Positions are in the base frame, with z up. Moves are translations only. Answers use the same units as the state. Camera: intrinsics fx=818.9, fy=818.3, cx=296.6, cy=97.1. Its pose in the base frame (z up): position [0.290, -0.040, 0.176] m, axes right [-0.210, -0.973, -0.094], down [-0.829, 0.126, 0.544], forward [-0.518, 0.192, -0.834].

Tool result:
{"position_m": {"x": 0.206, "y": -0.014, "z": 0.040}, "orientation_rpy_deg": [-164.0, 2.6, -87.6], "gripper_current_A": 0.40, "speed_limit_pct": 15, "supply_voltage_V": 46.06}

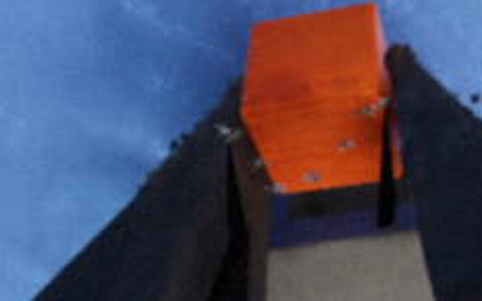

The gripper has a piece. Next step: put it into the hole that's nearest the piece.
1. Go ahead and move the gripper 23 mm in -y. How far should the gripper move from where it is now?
{"x": 0.000, "y": -0.023, "z": 0.000}
